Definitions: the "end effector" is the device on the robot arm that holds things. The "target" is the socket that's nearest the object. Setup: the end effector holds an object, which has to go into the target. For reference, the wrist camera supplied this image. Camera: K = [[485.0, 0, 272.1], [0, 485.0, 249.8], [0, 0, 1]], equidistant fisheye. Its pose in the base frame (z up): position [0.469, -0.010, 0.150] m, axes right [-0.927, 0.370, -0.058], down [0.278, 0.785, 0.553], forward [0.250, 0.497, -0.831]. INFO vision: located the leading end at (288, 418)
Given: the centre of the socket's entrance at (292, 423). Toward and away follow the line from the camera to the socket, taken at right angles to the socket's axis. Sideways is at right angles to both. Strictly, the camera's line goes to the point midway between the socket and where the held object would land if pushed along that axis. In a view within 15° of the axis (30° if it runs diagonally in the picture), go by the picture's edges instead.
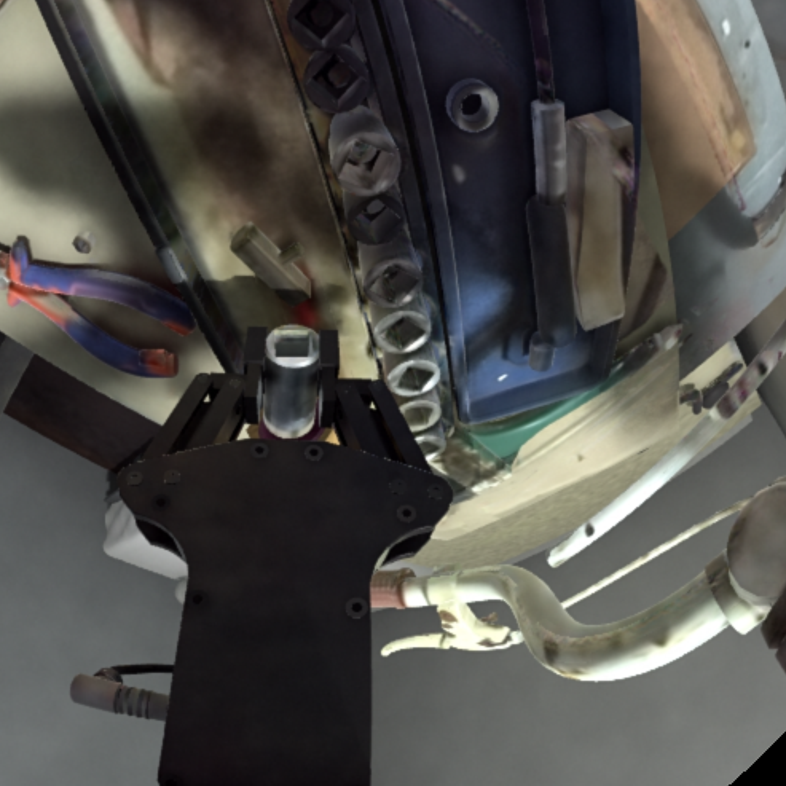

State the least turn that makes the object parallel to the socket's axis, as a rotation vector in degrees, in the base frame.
[1, 0, 22]
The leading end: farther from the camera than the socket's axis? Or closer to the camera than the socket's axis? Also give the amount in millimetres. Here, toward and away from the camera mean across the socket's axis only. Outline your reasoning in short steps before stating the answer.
Leading end at (288, 418), socket at (292, 423)
Gap along the axis ≈ 3.9 mm
Pushed straight in, it lands at (292, 423)
Its miss has a component of 0.3 px closer to the camera
Scale that way ≈ 1.78 px/mm
Offset = 0.3 / 1.78 = 0.2 mm
=> closer, 0.2 mm
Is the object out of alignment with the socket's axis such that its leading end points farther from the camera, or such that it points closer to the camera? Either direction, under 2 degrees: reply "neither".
farther
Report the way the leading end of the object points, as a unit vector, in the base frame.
[0.38, 0.92, -0.02]
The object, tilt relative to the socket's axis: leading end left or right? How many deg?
left, 19 degrees
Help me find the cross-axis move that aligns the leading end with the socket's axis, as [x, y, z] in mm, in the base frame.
[-0.2, 0.0, -0.3]
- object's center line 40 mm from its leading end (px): (292, 353)
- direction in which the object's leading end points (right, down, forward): [-0.01, 0.82, 0.57]
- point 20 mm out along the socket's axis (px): (274, 394)
